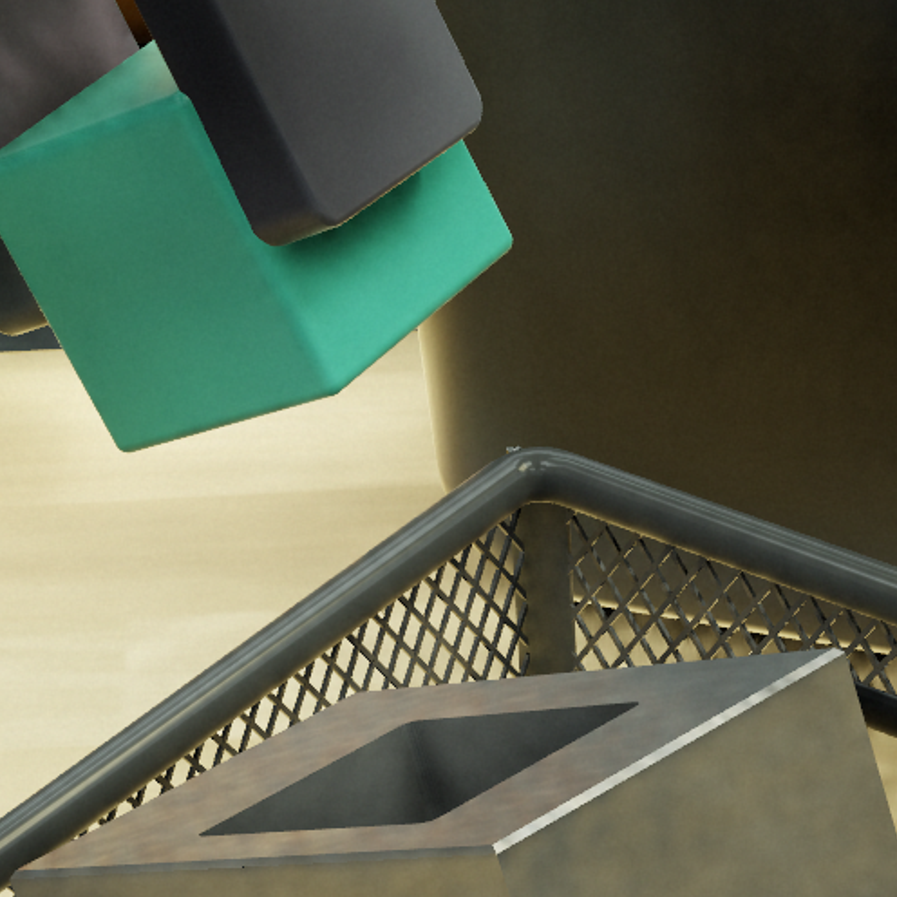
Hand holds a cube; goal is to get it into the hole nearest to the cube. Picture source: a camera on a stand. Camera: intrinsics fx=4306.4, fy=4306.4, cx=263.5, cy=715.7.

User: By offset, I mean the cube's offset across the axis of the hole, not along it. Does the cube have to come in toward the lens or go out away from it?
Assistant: out
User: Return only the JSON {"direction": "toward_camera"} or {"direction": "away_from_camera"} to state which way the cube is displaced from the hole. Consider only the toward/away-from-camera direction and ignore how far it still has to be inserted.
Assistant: {"direction": "toward_camera"}
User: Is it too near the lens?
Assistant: Yes
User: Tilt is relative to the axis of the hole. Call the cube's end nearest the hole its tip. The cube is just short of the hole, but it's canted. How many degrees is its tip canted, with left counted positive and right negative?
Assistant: -11°
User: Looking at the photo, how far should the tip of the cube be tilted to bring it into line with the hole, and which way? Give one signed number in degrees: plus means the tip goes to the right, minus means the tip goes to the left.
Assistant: -11°
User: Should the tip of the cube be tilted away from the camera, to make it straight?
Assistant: No
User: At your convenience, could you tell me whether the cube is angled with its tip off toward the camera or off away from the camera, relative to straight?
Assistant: Away
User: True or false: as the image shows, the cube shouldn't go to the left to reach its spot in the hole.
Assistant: False
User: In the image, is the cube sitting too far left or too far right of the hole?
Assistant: Right
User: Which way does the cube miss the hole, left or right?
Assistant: right
